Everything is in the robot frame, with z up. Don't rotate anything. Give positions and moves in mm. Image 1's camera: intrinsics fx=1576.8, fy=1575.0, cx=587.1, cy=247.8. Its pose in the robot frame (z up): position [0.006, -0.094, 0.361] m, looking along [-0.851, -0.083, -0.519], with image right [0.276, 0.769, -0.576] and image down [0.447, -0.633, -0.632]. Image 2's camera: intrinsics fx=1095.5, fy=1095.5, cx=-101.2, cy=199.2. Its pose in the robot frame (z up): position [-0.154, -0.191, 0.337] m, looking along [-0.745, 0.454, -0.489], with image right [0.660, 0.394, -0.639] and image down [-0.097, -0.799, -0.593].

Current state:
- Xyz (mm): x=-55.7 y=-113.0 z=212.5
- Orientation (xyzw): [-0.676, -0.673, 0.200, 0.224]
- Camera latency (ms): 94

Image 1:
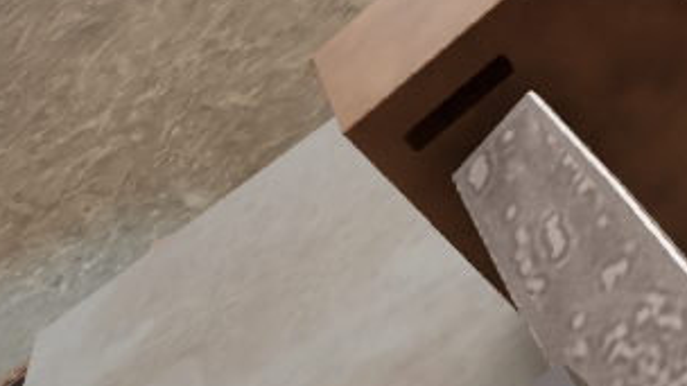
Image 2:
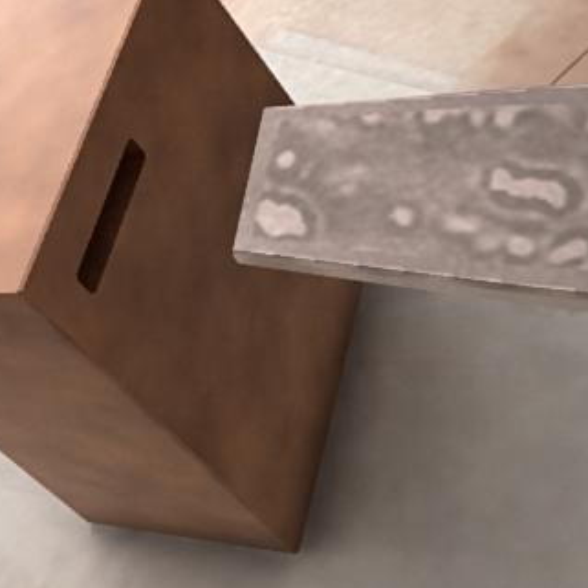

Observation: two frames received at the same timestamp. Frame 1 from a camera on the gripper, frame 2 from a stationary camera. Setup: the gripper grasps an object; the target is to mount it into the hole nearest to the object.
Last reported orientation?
[-0.676, -0.673, 0.200, 0.224]
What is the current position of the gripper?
x=-55.7 y=-113.0 z=212.5
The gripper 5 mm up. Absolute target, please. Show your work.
Now at x=-55.7 y=-113.0 z=212.5
Move by x=0.0 y=0.0 z=5.0
x: -55.7 + 0.0 = -55.7
y: -113.0 + 0.0 = -113.0
z: 212.5 + 5.0 = 217.5
Answer: x=-55.7 y=-113.0 z=217.5
